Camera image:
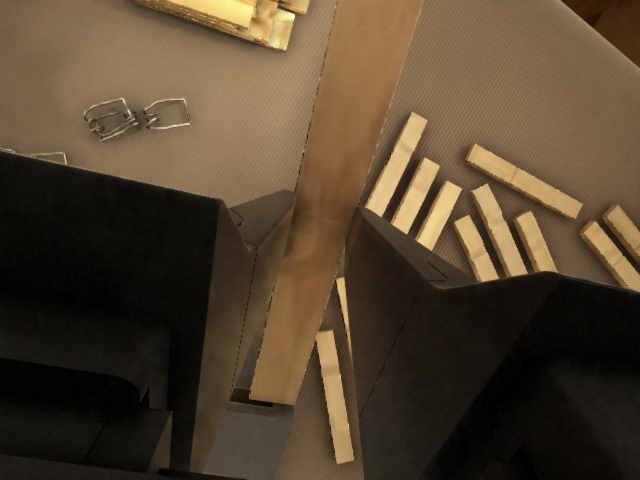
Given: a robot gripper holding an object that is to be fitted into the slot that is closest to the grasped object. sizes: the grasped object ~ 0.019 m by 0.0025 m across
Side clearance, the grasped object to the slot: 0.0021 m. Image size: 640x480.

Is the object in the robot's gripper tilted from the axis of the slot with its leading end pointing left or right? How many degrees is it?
1 degree right

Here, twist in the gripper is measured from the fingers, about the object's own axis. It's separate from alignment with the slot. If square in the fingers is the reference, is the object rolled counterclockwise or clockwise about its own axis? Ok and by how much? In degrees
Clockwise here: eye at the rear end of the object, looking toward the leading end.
1 degree counterclockwise

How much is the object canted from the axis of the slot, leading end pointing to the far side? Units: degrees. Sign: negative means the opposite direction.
-1

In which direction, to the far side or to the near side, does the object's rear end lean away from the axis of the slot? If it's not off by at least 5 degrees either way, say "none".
none

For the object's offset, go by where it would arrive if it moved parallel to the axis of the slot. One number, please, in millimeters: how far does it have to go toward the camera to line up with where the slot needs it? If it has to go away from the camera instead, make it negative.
-1.0 mm

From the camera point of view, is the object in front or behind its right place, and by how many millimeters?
In front, 1.0 mm
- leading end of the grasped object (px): [272, 399]
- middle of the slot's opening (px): [248, 396]
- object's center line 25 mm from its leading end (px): [283, 357]
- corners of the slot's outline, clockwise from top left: [222, 385], [276, 393], [274, 407], [218, 399]
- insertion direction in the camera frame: [-0.25, 0.85, 0.47]
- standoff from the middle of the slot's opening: 3.1 mm
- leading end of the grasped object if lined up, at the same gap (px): [249, 391]
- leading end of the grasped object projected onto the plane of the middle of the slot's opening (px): [270, 404]
